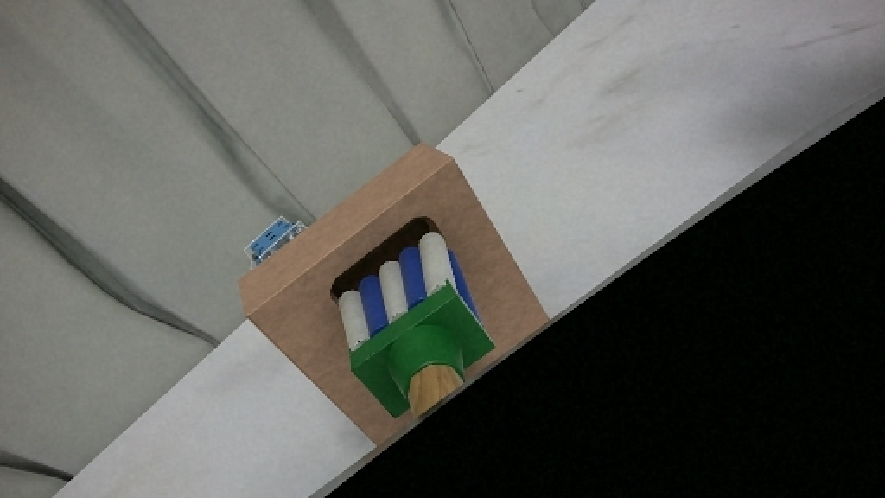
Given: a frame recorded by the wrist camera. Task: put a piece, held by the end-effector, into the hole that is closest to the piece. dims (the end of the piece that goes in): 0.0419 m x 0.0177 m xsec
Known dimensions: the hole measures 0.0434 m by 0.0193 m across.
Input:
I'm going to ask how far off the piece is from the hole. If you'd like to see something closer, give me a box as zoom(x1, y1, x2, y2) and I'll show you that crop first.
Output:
zoom(230, 100, 610, 480)
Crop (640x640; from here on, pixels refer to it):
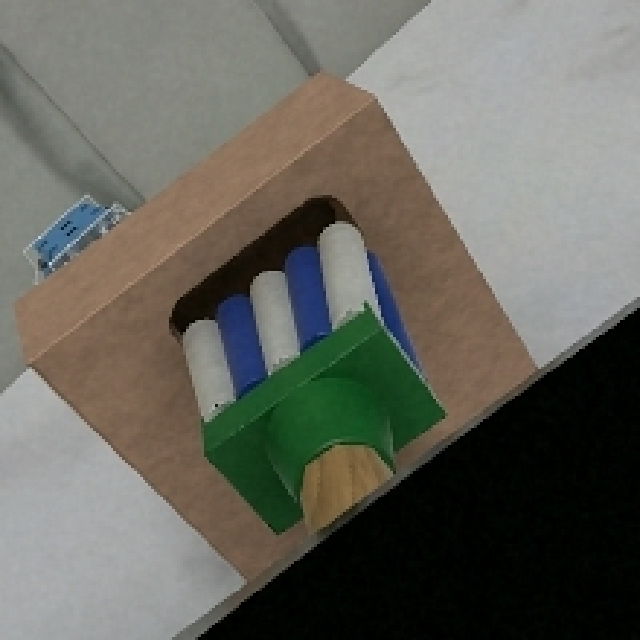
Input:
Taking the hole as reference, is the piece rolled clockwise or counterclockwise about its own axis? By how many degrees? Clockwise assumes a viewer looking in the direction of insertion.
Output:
1° counterclockwise
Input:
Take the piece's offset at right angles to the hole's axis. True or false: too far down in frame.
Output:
True
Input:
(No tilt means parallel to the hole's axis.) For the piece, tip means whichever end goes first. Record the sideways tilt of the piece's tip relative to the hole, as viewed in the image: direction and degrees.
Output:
Right, 12°
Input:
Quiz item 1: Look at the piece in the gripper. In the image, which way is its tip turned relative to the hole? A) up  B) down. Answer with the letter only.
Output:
B
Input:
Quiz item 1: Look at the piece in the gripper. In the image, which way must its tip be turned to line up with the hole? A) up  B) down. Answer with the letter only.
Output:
A
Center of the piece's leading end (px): (282, 302)
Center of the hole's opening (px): (269, 282)
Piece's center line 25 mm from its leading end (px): (300, 355)
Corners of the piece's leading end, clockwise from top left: (173, 335), (345, 212), (387, 271), (221, 390)
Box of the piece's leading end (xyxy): [173, 212, 387, 390]
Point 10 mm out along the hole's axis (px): (285, 301)
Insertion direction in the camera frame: [-0.40, -0.34, 0.85]
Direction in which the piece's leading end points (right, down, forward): [-0.20, -0.32, 0.93]
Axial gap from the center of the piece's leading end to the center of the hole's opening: 5.4 mm
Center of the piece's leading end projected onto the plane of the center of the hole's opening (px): (273, 292)
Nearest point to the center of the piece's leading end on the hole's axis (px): (277, 292)
